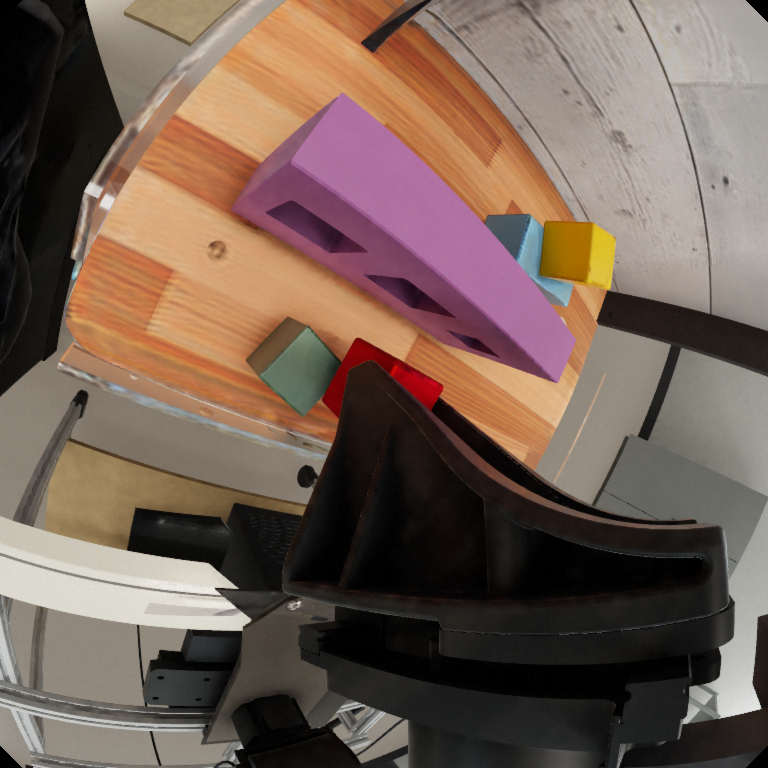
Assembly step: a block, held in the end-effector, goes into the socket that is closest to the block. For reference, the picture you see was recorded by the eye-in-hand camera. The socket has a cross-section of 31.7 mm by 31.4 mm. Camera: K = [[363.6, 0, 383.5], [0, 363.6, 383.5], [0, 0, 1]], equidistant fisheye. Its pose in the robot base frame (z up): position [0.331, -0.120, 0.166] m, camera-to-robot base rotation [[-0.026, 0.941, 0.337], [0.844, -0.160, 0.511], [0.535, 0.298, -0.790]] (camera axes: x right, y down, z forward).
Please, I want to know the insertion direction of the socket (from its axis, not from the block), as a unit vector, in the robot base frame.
[-0.86, 0.51, 0.00]
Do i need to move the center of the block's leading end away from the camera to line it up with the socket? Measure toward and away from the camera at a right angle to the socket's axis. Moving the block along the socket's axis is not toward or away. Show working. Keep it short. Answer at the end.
Leading end at [400, 360], socket at [408, 295]
Gap along the axis ≈ 25.9 mm
Pushed straight in, it lands at [430, 302]
Its miss has a component of 3.2 px toward the camera
Scale that way ≈ 0.54 px/mm
Offset = 3.2 / 0.54 = 5.9 mm
Final answer: Yes
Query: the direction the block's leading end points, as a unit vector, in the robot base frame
[-0.86, 0.51, 0.08]
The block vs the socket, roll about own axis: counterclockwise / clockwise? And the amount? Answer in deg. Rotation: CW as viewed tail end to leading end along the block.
3° clockwise
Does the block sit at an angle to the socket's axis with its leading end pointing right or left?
Right
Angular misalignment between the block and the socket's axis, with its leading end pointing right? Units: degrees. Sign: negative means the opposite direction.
2
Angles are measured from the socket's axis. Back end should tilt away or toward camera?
toward
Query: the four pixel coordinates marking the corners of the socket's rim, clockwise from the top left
[361, 273], [405, 278], [457, 318], [410, 307]
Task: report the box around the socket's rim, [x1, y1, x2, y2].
[361, 273, 457, 318]
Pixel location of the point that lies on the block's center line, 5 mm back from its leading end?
[394, 371]
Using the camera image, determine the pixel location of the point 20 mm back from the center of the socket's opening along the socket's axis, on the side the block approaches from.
[386, 337]
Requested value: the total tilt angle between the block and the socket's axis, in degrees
4
